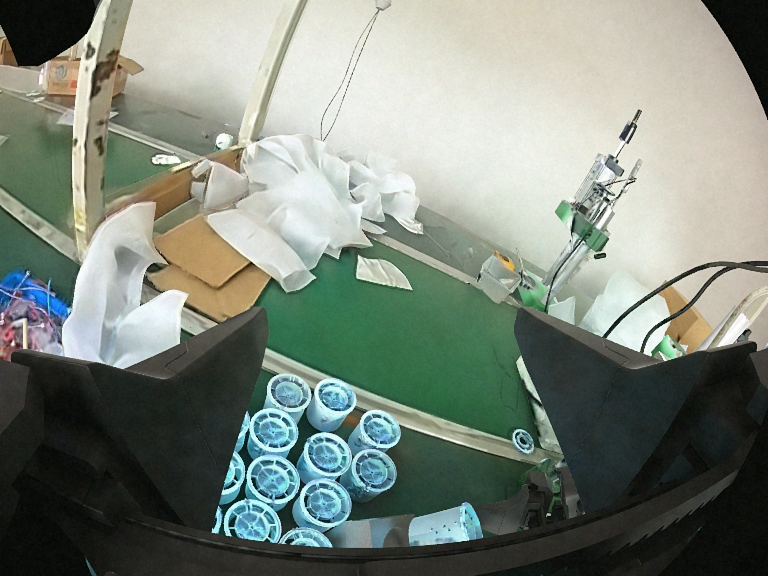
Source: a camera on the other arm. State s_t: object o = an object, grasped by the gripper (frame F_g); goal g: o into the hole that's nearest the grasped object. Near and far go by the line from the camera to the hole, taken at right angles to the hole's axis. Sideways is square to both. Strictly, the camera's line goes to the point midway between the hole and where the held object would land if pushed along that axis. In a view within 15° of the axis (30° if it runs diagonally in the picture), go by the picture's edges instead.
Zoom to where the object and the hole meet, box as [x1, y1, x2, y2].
[350, 406, 520, 576]
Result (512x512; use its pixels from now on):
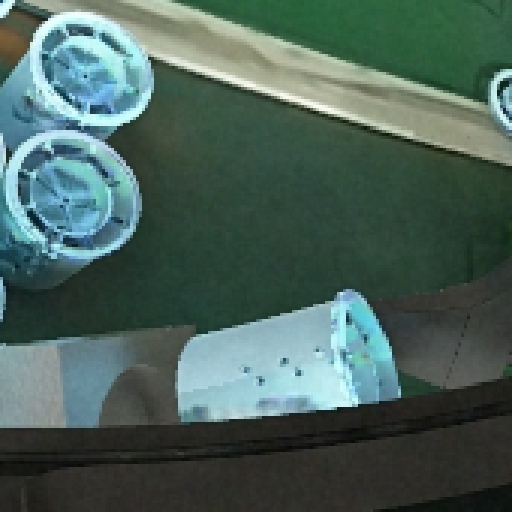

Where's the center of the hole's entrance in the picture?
(145,438)

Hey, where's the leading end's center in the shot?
(213,406)

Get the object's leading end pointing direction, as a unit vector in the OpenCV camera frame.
[-0.85, 0.45, 0.27]

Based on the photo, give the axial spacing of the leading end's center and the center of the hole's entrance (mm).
25

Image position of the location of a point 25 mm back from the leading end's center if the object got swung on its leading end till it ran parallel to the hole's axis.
(282,400)

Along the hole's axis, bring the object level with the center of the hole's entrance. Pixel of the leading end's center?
(148,409)

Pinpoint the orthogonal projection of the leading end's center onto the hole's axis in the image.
(210,436)

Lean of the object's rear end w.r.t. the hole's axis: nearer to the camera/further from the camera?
further

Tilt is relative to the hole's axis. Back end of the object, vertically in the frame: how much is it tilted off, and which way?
7.4°, up

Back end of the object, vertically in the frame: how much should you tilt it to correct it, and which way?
7.4°, down

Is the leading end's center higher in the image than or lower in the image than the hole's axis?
higher

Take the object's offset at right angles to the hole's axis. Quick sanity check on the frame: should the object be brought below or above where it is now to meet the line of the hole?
Below
